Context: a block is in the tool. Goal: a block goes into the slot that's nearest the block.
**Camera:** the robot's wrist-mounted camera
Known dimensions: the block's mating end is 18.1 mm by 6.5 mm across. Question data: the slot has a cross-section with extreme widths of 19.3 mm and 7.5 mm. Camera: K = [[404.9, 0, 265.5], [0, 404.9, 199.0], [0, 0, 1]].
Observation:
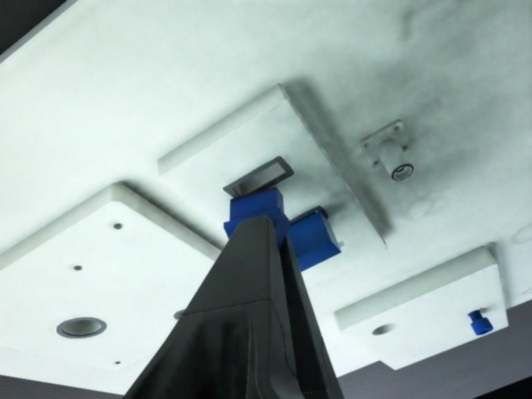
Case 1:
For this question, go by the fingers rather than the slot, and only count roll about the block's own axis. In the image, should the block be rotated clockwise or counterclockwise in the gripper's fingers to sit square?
counterclockwise

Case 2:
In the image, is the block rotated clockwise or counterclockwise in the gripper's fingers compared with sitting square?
clockwise

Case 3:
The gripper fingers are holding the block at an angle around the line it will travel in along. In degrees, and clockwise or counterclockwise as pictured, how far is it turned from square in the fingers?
5 degrees, clockwise

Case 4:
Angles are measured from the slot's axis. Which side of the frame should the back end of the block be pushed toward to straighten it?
Right

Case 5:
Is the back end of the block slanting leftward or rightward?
It slants leftward.

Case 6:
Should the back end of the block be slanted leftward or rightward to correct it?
It should be slanted rightward.

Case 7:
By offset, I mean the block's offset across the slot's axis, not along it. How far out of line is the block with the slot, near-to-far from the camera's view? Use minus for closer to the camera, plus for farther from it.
+4.8 mm

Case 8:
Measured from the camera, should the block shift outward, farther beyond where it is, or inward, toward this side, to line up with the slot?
Inward

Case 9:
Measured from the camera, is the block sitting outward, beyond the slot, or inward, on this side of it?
Outward

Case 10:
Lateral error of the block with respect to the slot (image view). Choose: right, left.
Left

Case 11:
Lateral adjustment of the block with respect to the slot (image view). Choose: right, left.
Right

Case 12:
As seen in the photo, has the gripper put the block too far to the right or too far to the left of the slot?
It has put it too far to the left.

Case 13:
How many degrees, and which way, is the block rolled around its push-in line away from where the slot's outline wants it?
6° clockwise.

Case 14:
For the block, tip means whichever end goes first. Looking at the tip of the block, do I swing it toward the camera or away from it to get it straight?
Away

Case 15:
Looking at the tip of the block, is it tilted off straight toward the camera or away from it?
Toward
